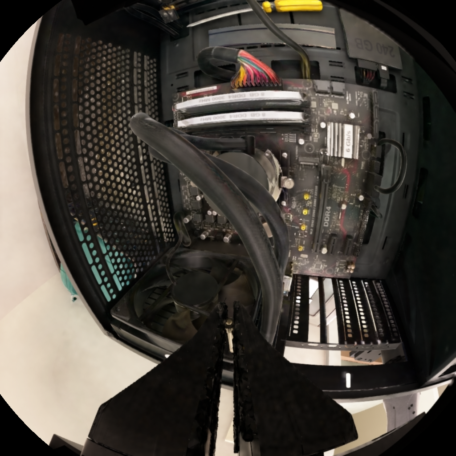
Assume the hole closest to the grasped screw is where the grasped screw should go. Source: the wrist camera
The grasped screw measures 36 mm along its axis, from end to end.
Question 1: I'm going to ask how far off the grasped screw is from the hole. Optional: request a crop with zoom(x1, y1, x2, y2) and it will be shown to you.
zoom(180, 290, 280, 390)
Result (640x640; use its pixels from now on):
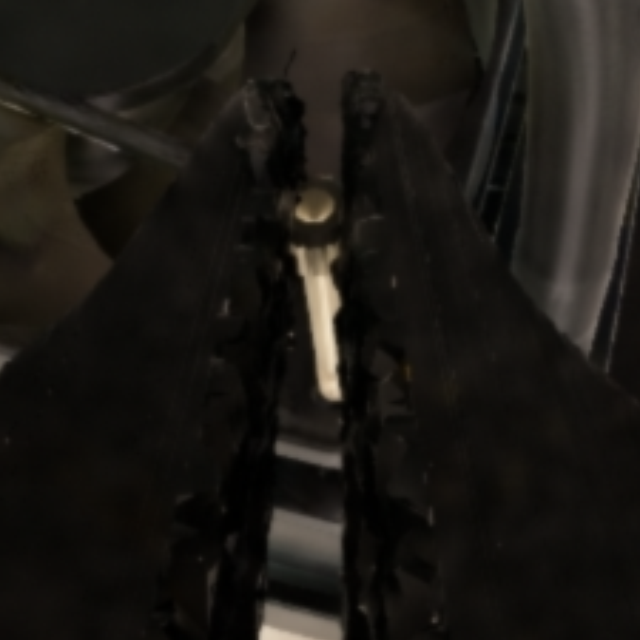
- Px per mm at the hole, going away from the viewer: 7.9

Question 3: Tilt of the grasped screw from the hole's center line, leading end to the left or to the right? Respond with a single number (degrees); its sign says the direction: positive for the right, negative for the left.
1
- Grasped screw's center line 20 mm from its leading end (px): (325,298)
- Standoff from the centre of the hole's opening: 2.0 mm

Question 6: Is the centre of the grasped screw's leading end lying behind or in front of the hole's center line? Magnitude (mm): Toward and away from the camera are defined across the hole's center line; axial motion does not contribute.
0.5 mm in front
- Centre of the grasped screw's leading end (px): (336,388)
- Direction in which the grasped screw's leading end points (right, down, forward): [0.07, 0.88, 0.48]
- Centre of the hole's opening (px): (332,393)

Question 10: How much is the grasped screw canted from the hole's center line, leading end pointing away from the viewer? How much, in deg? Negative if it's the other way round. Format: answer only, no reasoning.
3

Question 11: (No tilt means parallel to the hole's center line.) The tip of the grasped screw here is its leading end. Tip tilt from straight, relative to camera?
3° away from the camera.
